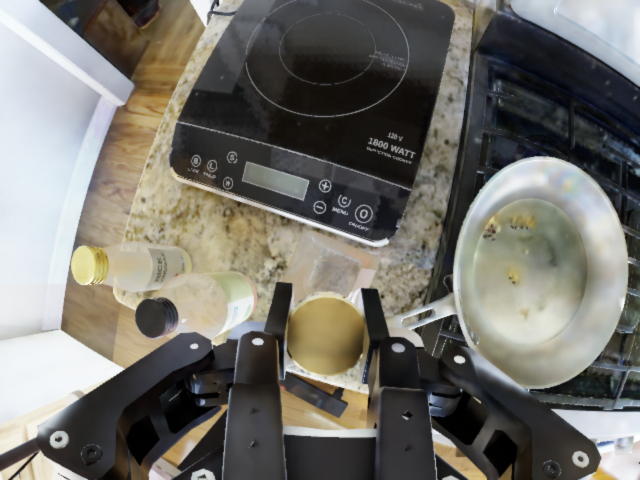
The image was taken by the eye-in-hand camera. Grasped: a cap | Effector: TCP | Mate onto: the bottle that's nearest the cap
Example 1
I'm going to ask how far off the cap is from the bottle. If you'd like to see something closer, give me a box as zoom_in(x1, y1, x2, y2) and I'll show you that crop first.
zoom_in(180, 150, 430, 400)
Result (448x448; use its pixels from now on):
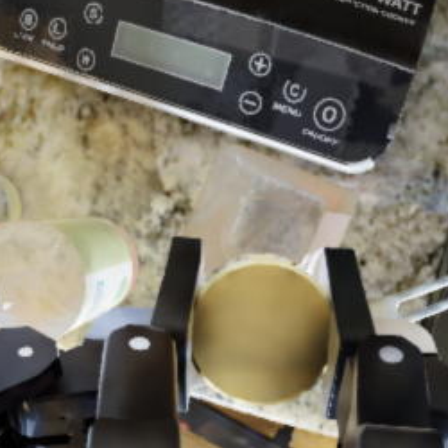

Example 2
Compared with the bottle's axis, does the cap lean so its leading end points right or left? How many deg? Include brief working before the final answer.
Leading end at (260, 319)
10 mm back along its center line: (261, 328)
If it were straight, that would be at (257, 329)
The difference has a component of 3.8 px right
At about 4.74 px/mm, that's 3.8 / 4.74 = 0.8 mm
Its tail end leans asin(0.8 / 10) = 5° that way, so its leading end points left
Answer: left, 5°

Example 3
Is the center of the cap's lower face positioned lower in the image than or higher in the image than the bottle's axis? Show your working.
Leading end at (260, 319), bottle at (250, 249)
Gap along the axis ≈ 2.4 mm
Pushed straight on, it lands at (260, 317)
Its miss has a component of 68.4 px down in the image
Scale that way ≈ 4.26 px/mm
Offset = 68.4 / 4.26 = 16.1 mm
Answer: lower

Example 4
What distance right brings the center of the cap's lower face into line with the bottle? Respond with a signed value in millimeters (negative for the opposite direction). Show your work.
Leading end at (260, 319), bottle at (250, 249)
Gap along the axis ≈ 2.4 mm
Pushed straight on, it lands at (260, 317)
Its miss has a component of 10.2 px right
Scale that way ≈ 4.33 px/mm
Offset = 10.2 / 4.33 = 2.4 mm
Answer: -2.4
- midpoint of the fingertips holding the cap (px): (261, 278)
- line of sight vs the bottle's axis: 6°
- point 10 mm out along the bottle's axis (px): (247, 253)
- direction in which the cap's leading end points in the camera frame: [-0.01, 0.08, 1.00]
